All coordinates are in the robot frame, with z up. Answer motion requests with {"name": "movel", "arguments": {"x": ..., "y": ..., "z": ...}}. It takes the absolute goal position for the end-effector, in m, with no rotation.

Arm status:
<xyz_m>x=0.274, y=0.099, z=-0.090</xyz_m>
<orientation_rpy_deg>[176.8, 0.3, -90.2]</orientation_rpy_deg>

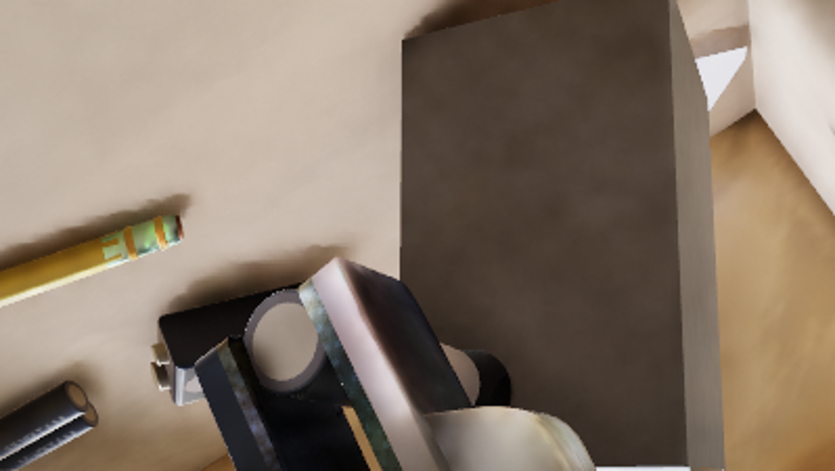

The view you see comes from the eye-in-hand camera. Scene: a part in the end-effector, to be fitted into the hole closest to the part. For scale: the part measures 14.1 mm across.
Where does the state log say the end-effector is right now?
x=0.274, y=0.099, z=-0.090
